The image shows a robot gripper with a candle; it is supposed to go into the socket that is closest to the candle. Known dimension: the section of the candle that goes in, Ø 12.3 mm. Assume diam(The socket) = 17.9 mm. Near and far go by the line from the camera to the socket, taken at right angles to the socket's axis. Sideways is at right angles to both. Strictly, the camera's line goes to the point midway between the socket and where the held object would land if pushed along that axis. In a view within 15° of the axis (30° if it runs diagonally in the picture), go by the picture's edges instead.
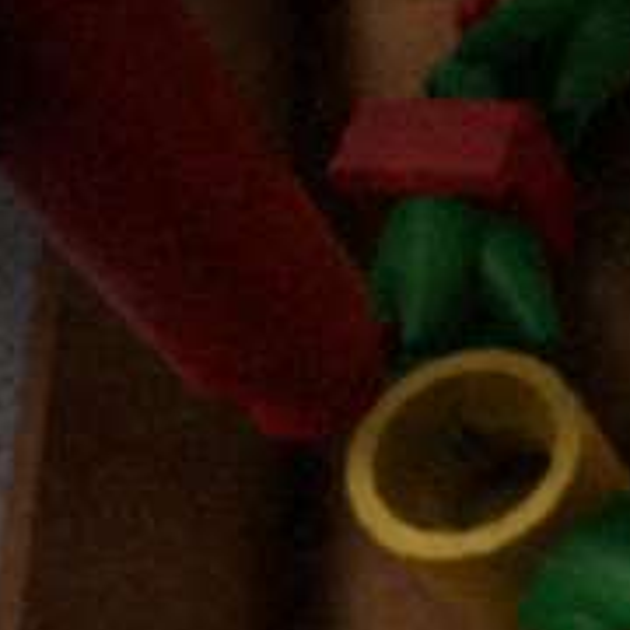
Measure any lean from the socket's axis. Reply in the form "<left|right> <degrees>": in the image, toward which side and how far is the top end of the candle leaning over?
right 6
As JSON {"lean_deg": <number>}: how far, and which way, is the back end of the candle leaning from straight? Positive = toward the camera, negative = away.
{"lean_deg": -3}
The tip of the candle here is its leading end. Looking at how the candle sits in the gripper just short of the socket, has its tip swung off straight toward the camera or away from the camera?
Its tip has swung 3° toward the camera.
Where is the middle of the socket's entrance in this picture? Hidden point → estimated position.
(465,448)
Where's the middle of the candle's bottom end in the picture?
(325,392)
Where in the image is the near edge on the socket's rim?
(522,504)
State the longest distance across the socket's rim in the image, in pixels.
194
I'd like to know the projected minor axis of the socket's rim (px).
151
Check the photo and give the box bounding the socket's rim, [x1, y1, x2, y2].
[373, 370, 556, 533]
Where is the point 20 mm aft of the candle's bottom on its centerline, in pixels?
(218,255)
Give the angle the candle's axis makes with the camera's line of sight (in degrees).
42
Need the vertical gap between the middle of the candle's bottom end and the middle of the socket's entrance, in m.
0.013
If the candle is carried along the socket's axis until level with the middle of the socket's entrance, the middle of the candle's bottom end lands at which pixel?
(385,449)
